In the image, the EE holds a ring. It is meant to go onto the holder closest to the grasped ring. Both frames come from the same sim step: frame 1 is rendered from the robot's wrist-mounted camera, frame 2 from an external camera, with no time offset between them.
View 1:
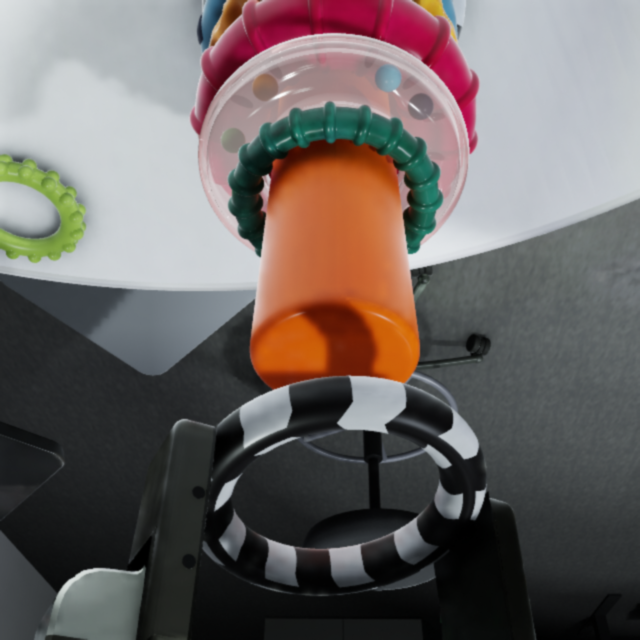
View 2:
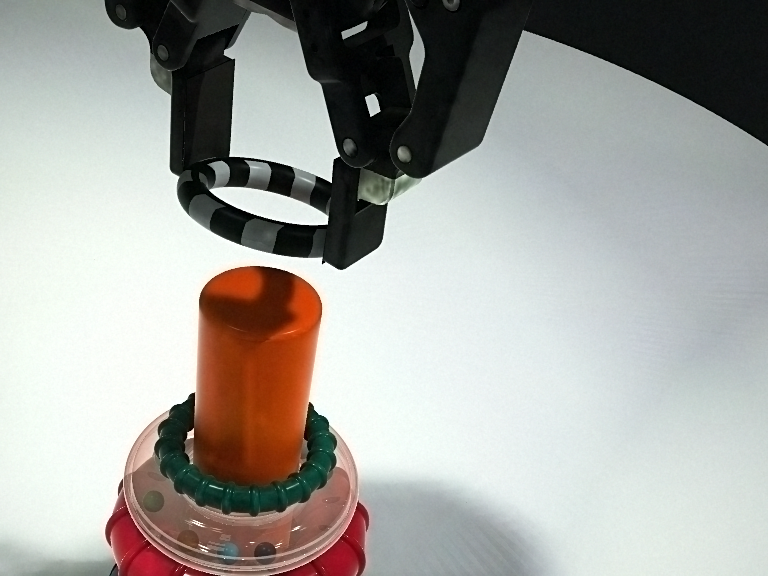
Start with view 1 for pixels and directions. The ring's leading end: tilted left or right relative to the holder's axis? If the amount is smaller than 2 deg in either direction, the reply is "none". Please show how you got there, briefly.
Leading end at [333, 475]
10 mm back along its center line: [339, 515]
If it were straight, that would be at [333, 520]
The difference has a component of 5.6 px right
At about 5.09 px/mm, that's 5.6 / 5.09 = 1.1 mm
Its rear end leans asin(1.1 / 10) = 6° that way, so its leading end points left
Final answer: left

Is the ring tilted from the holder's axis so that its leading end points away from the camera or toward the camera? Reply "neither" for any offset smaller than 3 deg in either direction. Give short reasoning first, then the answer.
If it were straight, the ring would be seen about 61° from end-on
It's seen about 50° from end-on
Its rear end leans 61 - 50 = 11° toward the camera, so its leading end points away from the camera
Final answer: away
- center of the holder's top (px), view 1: [334, 364]
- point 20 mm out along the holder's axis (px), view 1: [334, 438]
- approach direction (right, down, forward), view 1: [0.01, -0.75, 0.66]
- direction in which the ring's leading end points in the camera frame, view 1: [-0.09, -0.60, 0.80]
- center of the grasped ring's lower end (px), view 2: [268, 219]
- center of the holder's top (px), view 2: [261, 296]
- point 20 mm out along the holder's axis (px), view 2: [266, 245]
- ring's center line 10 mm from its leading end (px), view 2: [275, 191]
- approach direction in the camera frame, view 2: [-0.13, 0.81, 0.57]
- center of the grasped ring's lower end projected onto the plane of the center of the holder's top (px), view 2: [261, 295]
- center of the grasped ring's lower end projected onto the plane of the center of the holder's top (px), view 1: [333, 362]
